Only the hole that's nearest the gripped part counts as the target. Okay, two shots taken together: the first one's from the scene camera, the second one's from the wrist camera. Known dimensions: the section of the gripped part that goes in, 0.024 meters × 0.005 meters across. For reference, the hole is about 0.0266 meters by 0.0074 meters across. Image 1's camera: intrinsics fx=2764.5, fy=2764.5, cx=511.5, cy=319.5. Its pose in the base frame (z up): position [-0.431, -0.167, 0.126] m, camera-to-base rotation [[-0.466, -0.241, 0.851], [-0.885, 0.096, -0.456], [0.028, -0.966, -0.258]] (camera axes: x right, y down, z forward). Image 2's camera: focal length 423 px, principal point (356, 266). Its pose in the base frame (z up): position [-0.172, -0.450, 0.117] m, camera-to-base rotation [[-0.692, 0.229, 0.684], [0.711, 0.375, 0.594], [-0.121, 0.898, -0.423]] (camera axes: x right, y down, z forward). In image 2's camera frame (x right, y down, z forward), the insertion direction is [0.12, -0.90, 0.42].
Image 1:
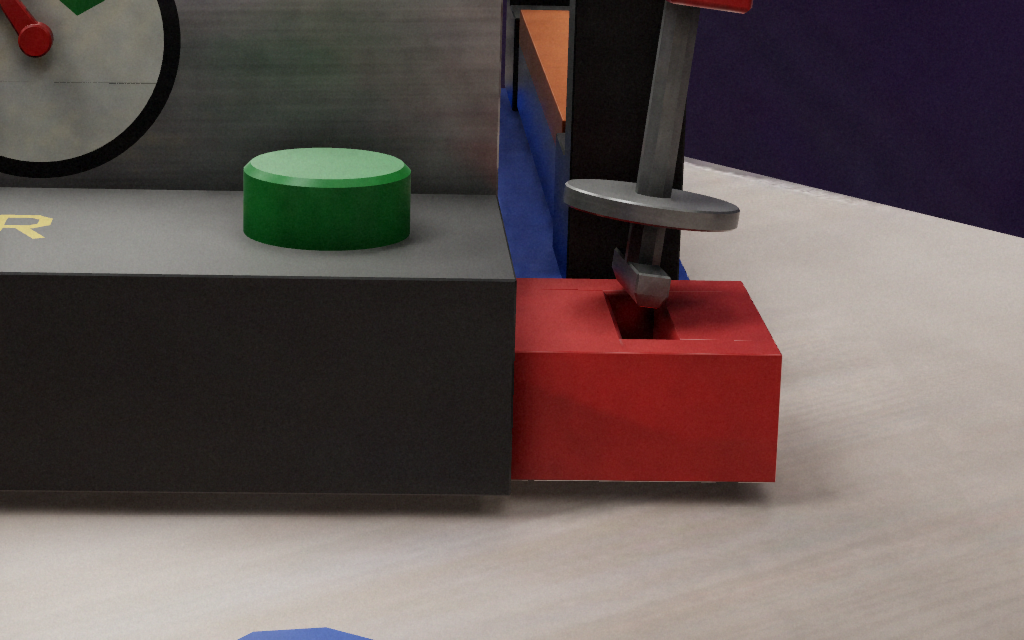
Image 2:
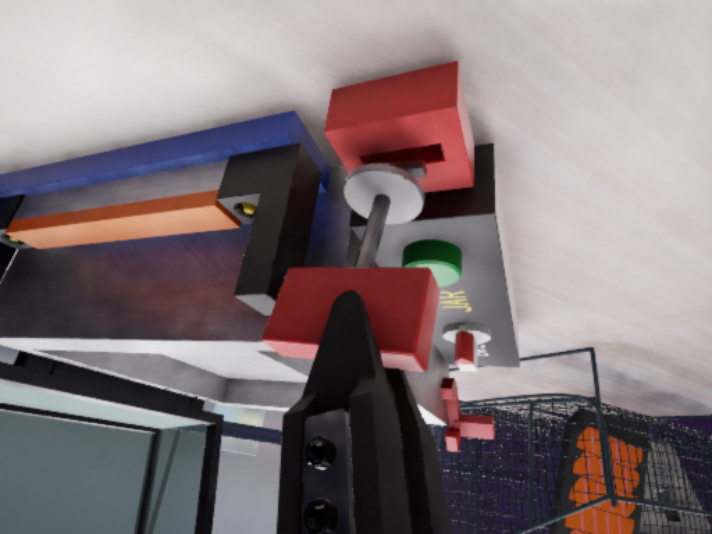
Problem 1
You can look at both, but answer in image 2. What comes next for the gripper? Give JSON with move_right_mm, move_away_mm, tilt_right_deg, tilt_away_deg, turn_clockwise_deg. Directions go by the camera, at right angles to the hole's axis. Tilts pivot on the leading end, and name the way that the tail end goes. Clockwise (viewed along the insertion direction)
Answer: {"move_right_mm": 3.0, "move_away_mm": -1.3, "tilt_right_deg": 7, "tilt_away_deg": 5, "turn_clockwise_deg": 2}

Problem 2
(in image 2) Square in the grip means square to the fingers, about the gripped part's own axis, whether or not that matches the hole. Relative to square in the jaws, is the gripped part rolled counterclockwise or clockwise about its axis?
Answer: Clockwise

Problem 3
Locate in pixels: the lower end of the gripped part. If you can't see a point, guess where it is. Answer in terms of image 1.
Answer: (637, 294)

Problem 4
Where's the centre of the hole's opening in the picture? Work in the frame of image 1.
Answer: (640, 314)

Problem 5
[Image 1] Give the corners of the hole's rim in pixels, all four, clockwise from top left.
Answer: (605, 290), (656, 291), (676, 338), (622, 338)

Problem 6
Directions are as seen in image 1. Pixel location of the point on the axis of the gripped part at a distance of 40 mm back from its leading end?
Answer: (679, 25)

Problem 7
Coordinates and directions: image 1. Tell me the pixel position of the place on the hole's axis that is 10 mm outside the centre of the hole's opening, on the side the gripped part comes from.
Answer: (642, 247)

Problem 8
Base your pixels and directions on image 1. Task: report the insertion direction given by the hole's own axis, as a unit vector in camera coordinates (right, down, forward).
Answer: [-0.03, 0.97, 0.26]

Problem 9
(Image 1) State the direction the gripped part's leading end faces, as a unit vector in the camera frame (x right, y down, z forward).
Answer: [-0.15, 0.98, 0.17]

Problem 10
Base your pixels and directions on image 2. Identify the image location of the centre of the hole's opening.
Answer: (401, 158)

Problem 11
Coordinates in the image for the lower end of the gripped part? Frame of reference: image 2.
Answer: (392, 165)

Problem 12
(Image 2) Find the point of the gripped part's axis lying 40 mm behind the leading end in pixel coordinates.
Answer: (364, 265)

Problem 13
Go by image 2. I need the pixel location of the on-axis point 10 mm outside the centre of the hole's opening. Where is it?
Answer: (399, 183)

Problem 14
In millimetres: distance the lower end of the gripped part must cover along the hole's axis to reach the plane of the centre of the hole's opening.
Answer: 2.1 mm

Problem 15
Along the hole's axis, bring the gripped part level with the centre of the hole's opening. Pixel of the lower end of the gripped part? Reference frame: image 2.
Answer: (392, 160)

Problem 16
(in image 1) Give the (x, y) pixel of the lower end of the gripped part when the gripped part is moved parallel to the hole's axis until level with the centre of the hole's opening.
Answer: (636, 308)

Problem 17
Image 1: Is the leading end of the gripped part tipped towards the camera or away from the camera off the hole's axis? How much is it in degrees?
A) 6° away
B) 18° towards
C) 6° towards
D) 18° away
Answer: C

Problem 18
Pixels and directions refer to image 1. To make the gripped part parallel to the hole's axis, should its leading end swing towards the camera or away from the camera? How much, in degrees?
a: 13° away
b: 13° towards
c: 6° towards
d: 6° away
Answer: d

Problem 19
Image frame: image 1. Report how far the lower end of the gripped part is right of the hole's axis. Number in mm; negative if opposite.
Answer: -0.5
